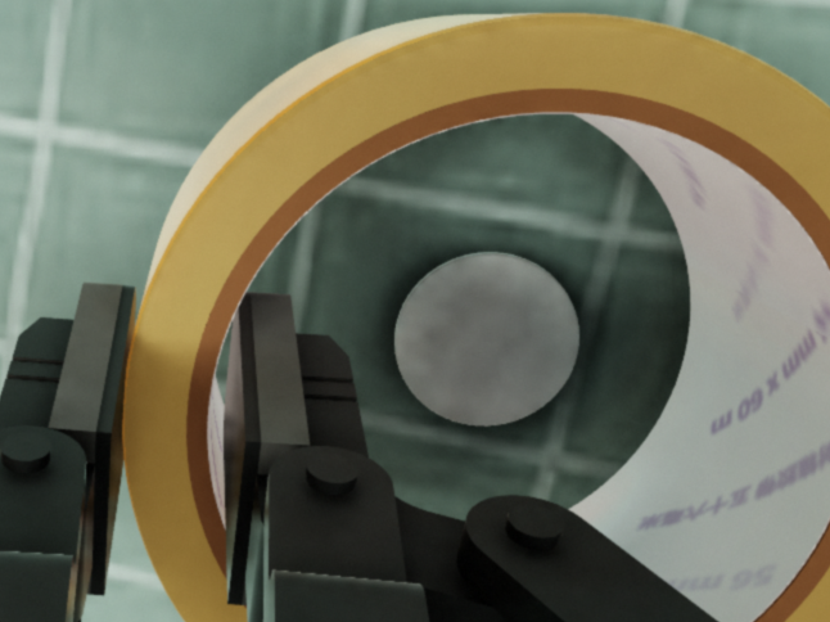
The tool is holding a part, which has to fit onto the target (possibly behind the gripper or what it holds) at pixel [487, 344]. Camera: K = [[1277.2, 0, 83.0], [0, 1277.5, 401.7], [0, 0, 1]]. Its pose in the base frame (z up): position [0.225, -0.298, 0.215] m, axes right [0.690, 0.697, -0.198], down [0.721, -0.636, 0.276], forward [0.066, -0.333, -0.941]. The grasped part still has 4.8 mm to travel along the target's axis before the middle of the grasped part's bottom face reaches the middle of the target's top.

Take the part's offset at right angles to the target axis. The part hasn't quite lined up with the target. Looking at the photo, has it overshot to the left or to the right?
It has overshot to the left.
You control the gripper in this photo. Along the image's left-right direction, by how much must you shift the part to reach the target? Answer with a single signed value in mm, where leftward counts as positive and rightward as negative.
-7.2 mm
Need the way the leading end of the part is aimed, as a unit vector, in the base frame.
[-0.07, -0.07, -0.99]
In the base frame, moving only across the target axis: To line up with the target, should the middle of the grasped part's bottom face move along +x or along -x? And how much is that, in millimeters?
+x, 7.4 mm
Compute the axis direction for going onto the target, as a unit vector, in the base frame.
[0.00, 0.00, -1.00]
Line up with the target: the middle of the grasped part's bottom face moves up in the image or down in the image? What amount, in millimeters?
Down, 3.4 mm
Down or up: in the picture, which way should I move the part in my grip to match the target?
down
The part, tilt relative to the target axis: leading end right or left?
Left
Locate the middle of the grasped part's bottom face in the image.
(445, 328)
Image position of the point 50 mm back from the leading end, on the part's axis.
(516, 424)
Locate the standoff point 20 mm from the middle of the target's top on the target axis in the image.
(501, 376)
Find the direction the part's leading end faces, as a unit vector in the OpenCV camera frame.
[0.10, -0.29, 0.95]
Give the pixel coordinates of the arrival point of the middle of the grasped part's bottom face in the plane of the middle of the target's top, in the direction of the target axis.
(443, 321)
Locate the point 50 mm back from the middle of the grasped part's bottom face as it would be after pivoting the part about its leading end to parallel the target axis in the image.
(473, 419)
